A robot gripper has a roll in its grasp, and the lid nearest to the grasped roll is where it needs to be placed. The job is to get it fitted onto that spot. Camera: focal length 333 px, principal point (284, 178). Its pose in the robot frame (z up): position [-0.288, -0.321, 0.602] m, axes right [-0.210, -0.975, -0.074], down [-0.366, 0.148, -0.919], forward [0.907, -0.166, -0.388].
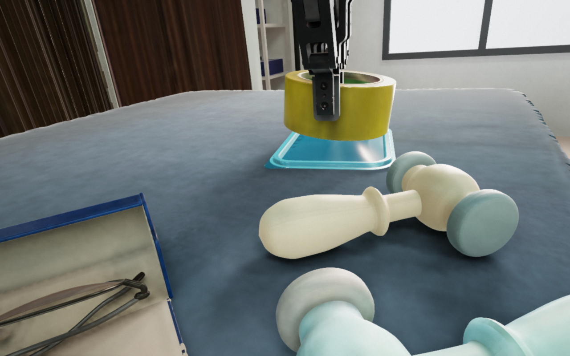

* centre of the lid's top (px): (335, 139)
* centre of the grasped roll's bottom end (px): (334, 124)
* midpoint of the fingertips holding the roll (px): (329, 108)
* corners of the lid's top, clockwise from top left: (298, 124), (388, 123), (393, 164), (267, 162)
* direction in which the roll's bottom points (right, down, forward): [-0.03, 0.90, 0.43]
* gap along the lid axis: 17.1 mm
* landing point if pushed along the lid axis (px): (335, 140)
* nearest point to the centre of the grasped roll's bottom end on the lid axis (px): (335, 124)
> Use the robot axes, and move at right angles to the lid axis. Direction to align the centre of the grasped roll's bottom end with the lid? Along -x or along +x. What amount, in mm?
Unclear from this view: somewhere between 3.0 mm -x and 8.0 mm +x. A closer look or another angle would help.
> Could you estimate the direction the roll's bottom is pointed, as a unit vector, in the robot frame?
[0.07, 0.10, -0.99]
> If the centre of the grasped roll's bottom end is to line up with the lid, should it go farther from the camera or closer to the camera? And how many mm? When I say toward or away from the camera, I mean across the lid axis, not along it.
Hard to tell from this view: probably between 11.0 mm closer and 4.0 mm farther. A closer look or another angle would help.
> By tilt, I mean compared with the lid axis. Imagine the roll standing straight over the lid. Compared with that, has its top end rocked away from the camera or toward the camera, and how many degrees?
Toward the camera, 2 degrees.
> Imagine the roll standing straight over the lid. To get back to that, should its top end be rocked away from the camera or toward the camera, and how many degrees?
Away from the camera, 2 degrees.
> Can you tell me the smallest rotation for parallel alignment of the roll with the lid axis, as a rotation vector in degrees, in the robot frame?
[-5, 4, 0]
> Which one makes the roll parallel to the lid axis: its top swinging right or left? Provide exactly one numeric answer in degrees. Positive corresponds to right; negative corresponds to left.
-6
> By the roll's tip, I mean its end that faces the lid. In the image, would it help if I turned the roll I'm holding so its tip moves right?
Yes
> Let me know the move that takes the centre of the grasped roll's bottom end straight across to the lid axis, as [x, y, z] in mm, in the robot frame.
[0.9, -1.0, 0.0]
